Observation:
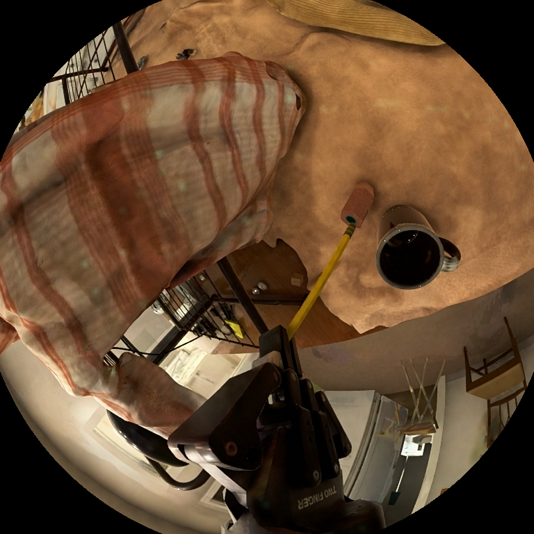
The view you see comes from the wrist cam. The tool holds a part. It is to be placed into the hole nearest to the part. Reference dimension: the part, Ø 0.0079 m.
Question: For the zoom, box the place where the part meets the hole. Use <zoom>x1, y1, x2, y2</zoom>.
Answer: <zoom>310, 180, 410, 280</zoom>
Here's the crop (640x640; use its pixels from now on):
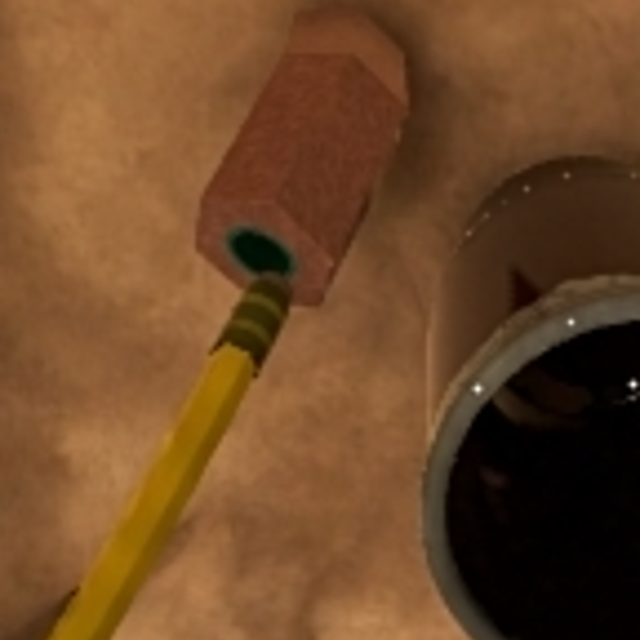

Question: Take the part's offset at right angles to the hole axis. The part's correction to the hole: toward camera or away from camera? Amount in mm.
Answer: Away from camera, 9.4 mm.

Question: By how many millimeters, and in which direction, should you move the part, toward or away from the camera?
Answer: 9.4 mm away from the camera

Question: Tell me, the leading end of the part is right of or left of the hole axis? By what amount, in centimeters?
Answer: right, 0.43 cm

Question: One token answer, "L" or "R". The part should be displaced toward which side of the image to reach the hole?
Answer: L

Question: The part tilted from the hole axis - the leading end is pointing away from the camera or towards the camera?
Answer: away

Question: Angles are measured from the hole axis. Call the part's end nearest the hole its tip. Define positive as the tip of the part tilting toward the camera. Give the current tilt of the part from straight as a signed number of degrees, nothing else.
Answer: -8.8

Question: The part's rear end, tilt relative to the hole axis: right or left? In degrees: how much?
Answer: right, 0.5 degrees
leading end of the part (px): [275, 283]
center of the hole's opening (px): [260, 254]
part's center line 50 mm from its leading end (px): [143, 529]
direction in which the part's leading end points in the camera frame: [0.57, -0.76, 0.32]
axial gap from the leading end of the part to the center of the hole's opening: 0.98 cm
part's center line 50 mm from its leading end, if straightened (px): [127, 547]
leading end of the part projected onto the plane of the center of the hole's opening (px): [299, 239]
